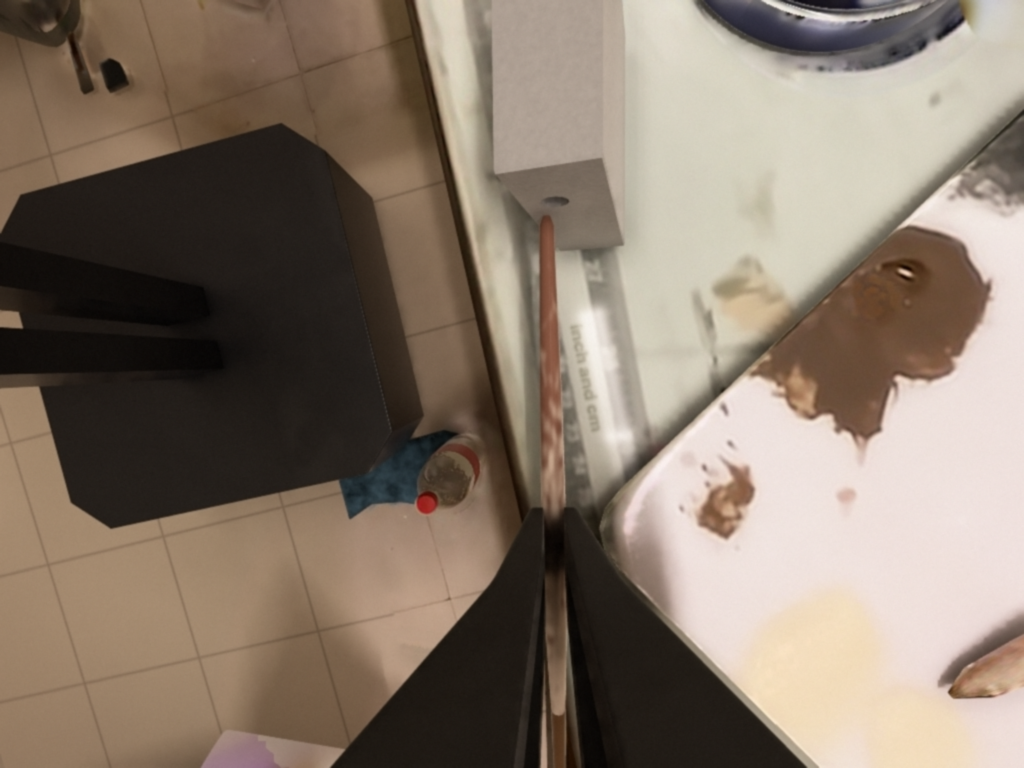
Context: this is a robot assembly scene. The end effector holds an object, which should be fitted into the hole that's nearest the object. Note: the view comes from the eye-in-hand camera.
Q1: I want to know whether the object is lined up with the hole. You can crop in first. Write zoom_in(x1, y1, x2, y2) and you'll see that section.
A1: zoom_in(450, 150, 620, 320)
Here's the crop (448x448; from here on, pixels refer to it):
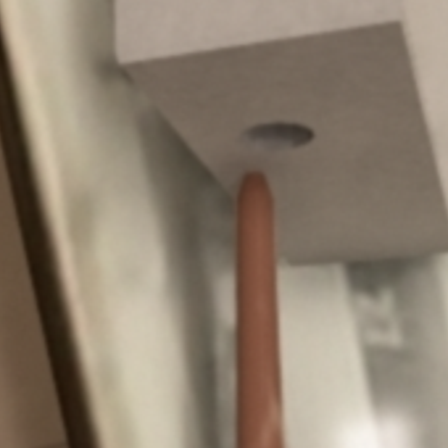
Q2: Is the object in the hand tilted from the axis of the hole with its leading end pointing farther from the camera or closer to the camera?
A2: Closer
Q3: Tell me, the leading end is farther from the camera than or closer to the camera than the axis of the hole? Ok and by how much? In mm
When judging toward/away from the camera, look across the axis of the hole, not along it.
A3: Farther, 7 mm
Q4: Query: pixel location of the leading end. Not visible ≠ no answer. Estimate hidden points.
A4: (254, 173)
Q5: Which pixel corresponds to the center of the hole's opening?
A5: (275, 137)
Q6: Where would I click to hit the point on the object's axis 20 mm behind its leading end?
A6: (259, 419)
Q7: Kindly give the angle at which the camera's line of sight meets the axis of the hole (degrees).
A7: 70°
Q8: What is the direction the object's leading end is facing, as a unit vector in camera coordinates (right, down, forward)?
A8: [-0.04, -0.98, -0.19]
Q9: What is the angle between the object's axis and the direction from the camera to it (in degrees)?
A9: 80°
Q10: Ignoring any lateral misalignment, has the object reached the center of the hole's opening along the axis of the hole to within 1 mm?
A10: Yes
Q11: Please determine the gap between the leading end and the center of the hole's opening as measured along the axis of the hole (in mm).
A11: 0 mm
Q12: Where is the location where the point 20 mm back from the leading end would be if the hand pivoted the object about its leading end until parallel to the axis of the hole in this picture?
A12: (255, 418)
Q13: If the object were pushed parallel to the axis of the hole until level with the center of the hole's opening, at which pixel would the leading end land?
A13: (254, 171)
